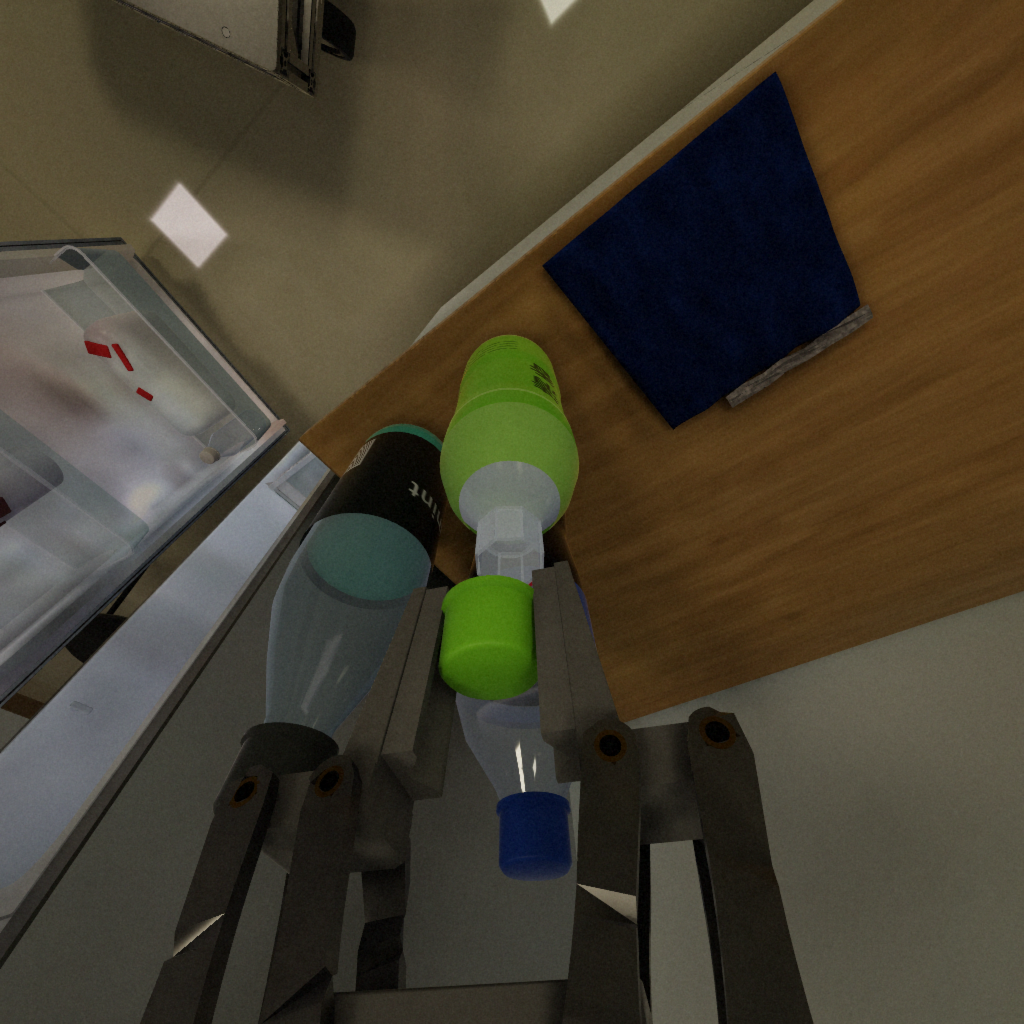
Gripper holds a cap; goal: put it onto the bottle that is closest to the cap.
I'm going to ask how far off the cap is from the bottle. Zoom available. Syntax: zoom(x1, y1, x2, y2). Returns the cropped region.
zoom(390, 490, 640, 740)
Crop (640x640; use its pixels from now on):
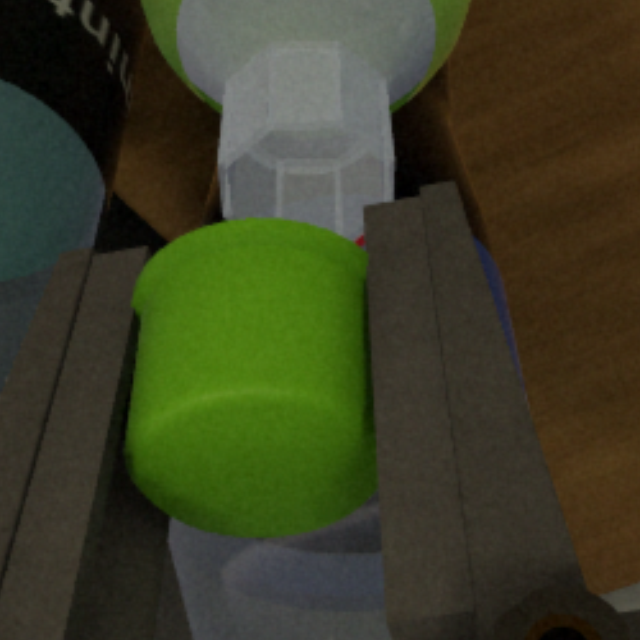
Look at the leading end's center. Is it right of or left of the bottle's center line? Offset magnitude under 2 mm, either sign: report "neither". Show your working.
Leading end at [262, 309], bottle at [307, 189]
Gap along the axis ≈ 22.0 mm
Pushed straight on, it lands at [267, 190]
Its miss has a component of 39.5 px left
Scale that way ≈ 6.94 px/mm
Offset = 39.5 / 6.94 = 5.7 mm
Final answer: left
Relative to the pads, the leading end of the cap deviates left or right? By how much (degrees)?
0°
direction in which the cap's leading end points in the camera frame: [-0.02, -0.60, 0.80]
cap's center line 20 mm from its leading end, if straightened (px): [257, 448]
